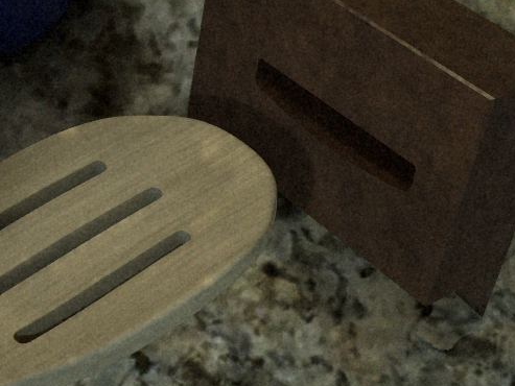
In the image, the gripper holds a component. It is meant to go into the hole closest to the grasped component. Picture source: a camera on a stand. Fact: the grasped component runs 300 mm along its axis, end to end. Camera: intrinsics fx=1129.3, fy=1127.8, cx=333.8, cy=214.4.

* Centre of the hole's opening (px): (329,127)
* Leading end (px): (245,151)
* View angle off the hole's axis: 47°
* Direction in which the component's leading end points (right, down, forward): [0.71, -0.46, 0.53]
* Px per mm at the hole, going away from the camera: 2.7
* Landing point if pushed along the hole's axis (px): (342,119)
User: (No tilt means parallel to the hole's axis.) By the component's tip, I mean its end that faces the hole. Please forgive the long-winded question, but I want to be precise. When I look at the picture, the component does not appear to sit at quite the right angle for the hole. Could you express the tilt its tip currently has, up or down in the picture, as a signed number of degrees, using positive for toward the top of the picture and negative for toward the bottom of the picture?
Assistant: +10°
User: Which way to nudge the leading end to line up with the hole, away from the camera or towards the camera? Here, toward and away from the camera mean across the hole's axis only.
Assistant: Away
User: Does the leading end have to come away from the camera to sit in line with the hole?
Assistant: Yes
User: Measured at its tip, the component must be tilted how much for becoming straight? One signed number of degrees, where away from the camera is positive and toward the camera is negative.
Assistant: +8°
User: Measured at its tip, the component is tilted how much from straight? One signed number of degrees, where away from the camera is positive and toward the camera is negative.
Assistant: -8°
